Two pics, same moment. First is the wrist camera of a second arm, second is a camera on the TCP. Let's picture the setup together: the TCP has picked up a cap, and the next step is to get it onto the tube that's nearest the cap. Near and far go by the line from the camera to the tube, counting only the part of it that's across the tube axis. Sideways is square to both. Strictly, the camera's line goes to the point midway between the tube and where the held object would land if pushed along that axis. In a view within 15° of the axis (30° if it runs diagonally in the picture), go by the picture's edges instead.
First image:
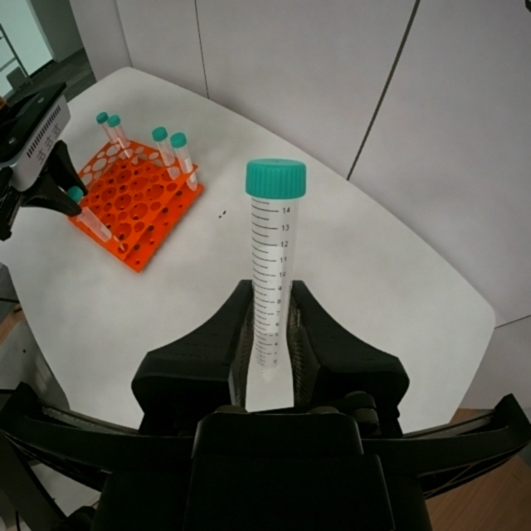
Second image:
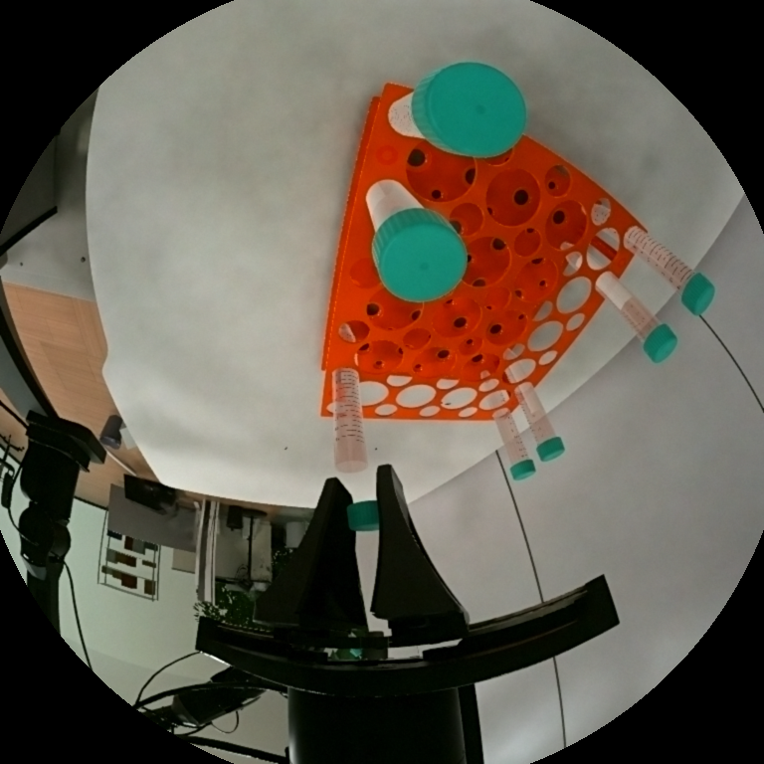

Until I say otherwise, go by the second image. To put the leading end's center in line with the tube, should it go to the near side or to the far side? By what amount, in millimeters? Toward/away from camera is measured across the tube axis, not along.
0.7 mm to the far side
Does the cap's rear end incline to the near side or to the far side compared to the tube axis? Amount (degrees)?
1° to the near side
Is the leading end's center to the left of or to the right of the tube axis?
right
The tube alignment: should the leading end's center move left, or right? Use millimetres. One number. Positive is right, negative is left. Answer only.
-6.8
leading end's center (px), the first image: (76, 197)
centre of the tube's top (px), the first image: (82, 212)
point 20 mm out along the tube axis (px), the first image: (74, 203)
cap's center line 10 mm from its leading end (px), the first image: (71, 193)
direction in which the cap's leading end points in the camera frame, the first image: [0.02, 0.37, 0.93]
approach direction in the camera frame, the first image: [0.00, 0.36, 0.93]
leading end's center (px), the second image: (368, 506)
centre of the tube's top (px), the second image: (351, 467)
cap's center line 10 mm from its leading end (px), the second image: (371, 526)
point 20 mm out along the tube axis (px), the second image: (354, 505)
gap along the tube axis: 21.4 mm
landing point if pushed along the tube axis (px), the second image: (364, 466)
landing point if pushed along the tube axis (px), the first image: (85, 207)
